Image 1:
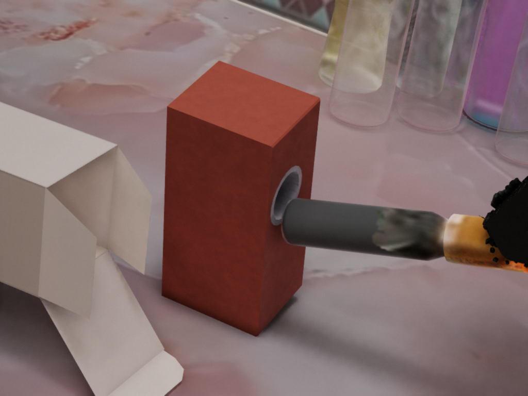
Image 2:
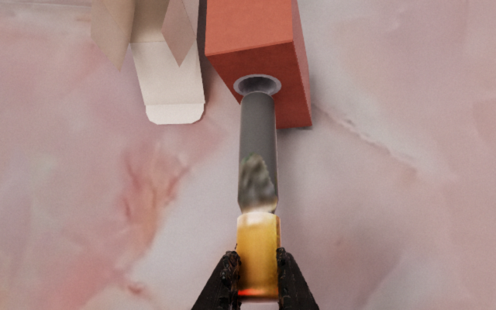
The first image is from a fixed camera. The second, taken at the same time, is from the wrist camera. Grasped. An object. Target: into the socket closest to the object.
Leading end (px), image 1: (291, 221)
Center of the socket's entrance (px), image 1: (286, 195)
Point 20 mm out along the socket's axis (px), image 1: (338, 216)
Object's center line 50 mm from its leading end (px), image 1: (426, 236)
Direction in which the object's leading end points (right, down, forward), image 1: [-0.88, -0.09, 0.46]
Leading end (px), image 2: (257, 102)
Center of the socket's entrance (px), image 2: (257, 86)
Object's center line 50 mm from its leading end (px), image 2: (257, 198)
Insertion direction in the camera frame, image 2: [0.00, -0.96, 0.28]
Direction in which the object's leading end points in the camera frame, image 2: [0.02, -0.84, 0.54]
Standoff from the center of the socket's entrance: 4 mm
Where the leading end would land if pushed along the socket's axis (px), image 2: (257, 95)
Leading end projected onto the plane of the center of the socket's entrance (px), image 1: (282, 217)
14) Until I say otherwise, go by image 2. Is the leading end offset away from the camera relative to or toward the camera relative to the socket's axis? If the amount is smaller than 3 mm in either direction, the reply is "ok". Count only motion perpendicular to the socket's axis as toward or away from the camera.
Away
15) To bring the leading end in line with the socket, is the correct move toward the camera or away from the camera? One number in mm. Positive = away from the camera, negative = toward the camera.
-8
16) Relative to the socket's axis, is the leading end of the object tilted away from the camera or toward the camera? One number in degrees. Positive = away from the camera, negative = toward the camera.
16
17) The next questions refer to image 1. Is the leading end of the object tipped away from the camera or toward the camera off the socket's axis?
Away
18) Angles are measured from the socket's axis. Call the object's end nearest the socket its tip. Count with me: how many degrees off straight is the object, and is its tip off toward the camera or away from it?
8 degrees, away from the camera.
